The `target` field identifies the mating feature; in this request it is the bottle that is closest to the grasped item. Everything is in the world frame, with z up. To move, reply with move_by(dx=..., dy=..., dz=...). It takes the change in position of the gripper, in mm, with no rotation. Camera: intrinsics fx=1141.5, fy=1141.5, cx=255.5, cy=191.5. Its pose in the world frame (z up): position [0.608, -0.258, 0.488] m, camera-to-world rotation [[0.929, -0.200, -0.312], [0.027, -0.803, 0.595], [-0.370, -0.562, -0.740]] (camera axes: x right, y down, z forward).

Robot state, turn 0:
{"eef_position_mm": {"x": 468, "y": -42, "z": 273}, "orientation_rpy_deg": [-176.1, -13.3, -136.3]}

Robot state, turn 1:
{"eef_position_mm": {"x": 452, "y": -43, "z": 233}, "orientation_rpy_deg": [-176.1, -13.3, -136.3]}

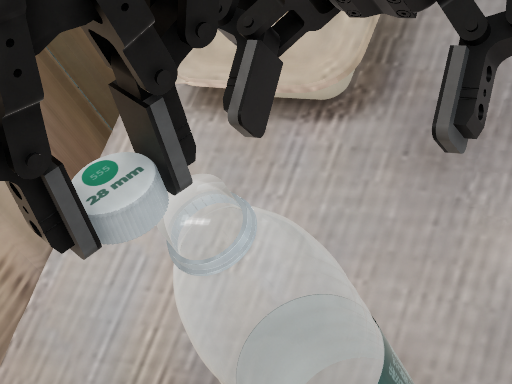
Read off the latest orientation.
[-176.1, -13.3, -136.3]
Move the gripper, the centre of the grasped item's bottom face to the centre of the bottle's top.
move_by(dx=21, dy=1, dz=-6)
